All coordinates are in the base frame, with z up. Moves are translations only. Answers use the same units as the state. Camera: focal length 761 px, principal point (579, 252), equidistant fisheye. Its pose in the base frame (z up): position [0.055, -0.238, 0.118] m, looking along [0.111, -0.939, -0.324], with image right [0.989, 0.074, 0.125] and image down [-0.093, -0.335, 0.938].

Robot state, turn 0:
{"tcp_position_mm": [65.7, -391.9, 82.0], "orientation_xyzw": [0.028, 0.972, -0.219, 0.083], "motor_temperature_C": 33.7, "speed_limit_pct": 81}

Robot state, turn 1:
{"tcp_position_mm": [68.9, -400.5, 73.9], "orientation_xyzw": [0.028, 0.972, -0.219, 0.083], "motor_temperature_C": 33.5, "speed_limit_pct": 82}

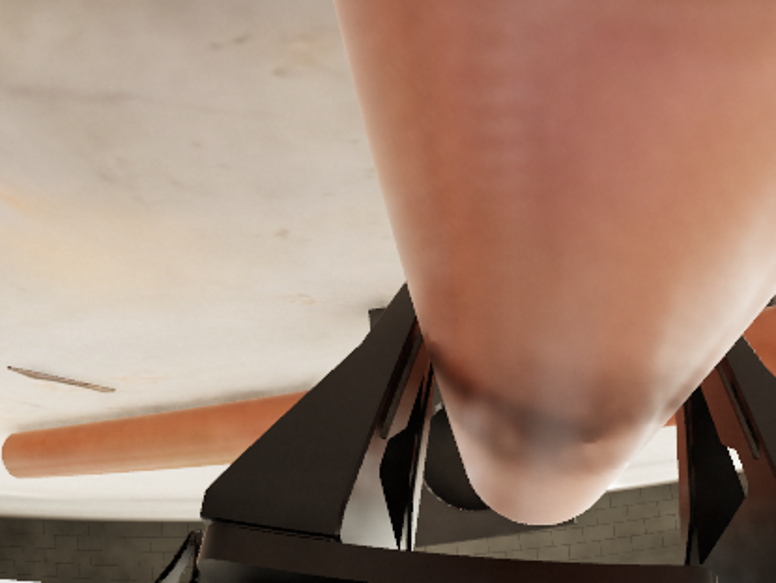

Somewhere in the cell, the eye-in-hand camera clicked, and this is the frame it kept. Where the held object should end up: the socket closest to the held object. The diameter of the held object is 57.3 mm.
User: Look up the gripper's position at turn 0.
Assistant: [65.7, -391.9, 82.0]
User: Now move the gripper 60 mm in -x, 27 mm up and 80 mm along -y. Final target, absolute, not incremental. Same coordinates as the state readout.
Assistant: [8.9, -480.5, 100.9]
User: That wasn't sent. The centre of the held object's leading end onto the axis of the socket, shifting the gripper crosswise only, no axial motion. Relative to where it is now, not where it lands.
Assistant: [-30.3, 0.0, -10.8]
